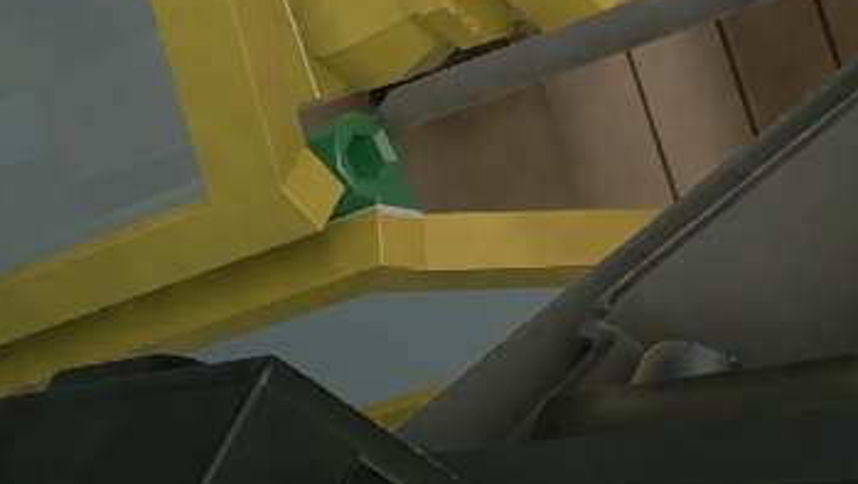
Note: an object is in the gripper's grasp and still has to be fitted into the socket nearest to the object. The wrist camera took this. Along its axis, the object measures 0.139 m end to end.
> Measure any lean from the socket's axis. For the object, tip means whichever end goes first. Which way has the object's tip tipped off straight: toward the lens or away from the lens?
Away from the lens, by 16.3°.
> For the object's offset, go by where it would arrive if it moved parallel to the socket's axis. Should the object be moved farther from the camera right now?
No
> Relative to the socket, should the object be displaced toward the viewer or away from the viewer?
Toward the viewer
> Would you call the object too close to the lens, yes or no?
No
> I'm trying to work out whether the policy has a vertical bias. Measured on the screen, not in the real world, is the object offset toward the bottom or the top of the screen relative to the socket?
Top
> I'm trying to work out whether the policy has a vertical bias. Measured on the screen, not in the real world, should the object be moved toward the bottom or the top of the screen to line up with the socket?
Bottom
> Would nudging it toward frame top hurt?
Yes
